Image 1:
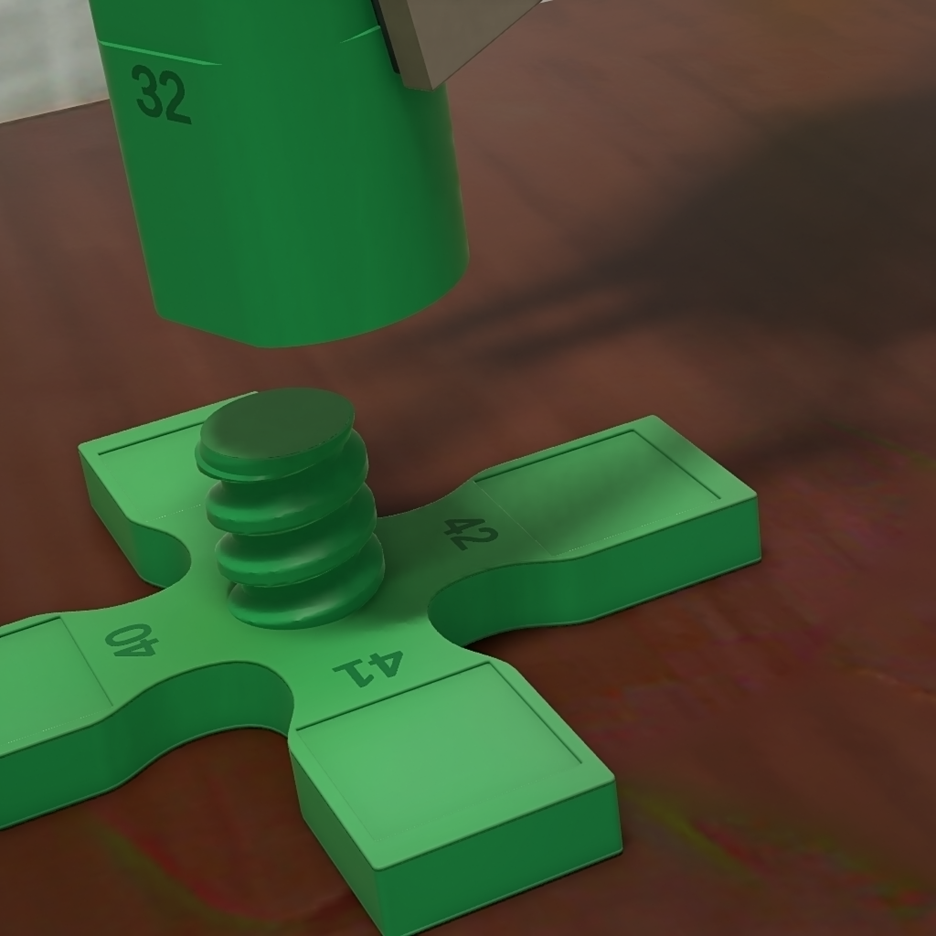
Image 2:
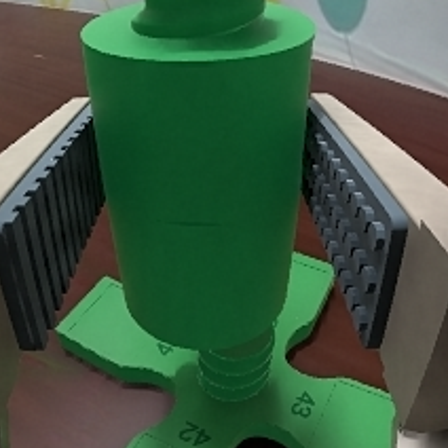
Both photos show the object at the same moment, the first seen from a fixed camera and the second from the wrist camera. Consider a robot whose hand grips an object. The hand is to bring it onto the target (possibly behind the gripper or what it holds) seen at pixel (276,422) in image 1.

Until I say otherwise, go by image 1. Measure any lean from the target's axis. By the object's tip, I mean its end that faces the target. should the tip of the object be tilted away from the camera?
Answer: no
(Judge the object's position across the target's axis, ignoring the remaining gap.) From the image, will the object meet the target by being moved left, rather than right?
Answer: Yes
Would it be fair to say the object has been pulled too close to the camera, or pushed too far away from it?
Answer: pulled
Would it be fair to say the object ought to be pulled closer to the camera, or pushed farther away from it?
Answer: pushed
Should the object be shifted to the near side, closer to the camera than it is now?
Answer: No
